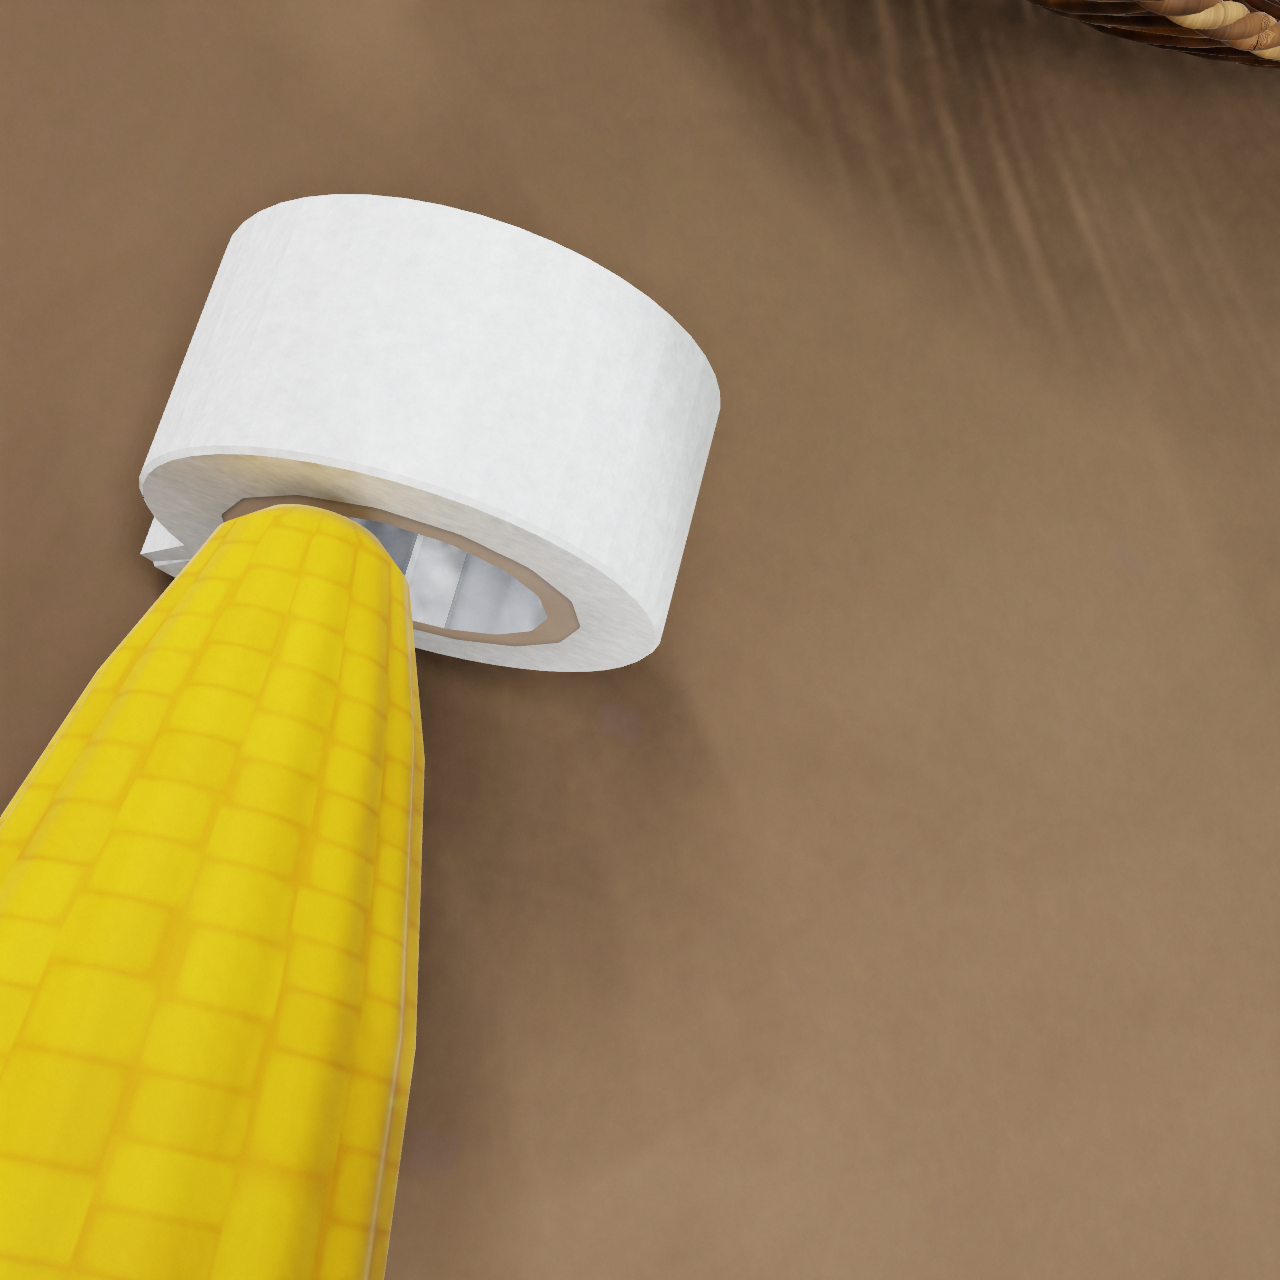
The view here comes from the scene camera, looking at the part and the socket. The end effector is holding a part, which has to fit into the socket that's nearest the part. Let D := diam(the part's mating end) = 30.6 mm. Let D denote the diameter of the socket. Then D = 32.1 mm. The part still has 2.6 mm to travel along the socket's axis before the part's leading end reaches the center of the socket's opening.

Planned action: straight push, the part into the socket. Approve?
No. Swing the part's rear end 6.8 degrees to the far side, pivoting on its leading end. Shift the part 9.0 mm right and 15.5 mm to the far side. Then push it straight in.
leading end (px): (323, 530)
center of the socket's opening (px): (402, 577)
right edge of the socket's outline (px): (543, 623)
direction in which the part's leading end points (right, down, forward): [0.19, -0.90, 0.39]
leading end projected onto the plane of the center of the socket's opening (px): (331, 506)
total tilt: 7.0 degrees
